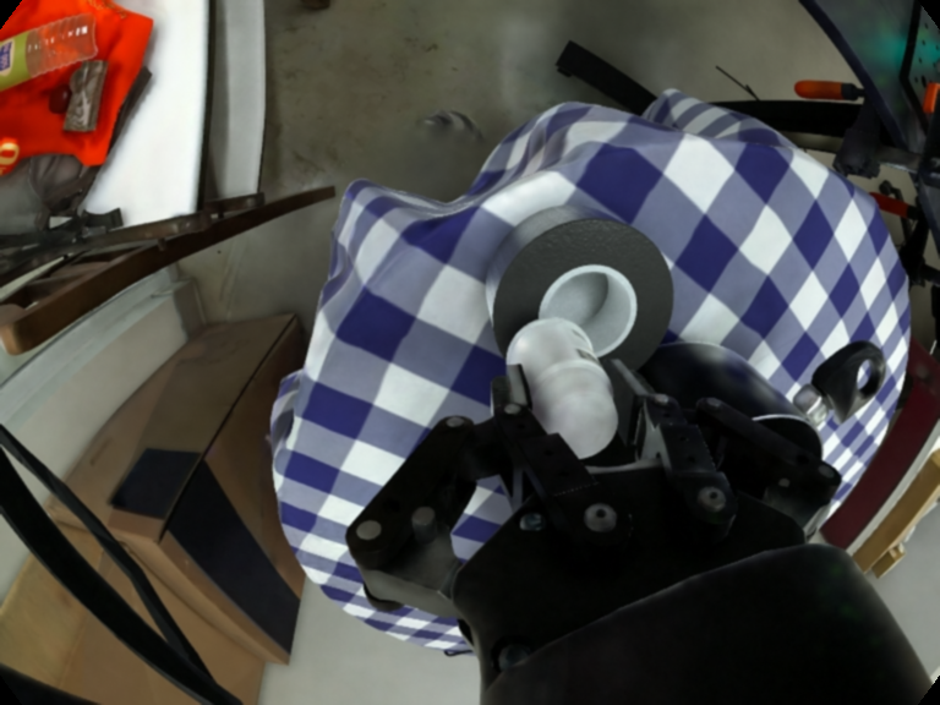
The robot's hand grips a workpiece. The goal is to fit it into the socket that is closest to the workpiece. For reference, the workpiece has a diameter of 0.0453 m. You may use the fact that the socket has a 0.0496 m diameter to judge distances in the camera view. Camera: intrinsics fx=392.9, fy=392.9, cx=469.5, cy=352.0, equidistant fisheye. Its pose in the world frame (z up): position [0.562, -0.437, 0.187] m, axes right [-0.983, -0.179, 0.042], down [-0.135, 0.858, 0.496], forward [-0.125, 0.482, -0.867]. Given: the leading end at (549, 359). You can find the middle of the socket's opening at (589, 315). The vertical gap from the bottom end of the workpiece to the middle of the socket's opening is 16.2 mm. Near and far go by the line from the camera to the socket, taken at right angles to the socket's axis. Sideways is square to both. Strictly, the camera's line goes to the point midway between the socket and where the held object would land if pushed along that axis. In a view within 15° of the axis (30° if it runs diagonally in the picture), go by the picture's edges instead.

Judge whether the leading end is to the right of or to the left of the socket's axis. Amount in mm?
30.0 mm left

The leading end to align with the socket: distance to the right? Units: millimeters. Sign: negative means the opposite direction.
30.0

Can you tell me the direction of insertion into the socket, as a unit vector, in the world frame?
[0.00, 0.00, -1.00]

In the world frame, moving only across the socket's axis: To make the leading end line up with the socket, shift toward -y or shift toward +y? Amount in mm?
21.6 mm -y

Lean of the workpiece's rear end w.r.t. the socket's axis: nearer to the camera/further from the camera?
nearer

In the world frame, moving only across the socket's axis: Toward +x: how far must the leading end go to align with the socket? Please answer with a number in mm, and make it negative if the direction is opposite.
-20.8

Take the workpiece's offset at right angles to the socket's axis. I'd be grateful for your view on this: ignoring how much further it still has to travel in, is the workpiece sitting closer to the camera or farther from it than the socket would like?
farther

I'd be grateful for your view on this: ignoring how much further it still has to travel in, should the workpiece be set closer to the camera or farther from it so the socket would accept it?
closer

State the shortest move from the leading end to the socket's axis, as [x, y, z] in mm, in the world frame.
[-20.8, -21.6, 0.0]
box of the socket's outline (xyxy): [545, 271, 630, 354]
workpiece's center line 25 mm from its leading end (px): (559, 378)
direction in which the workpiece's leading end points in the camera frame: [0.02, -0.34, 0.94]
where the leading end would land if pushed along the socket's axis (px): (543, 344)
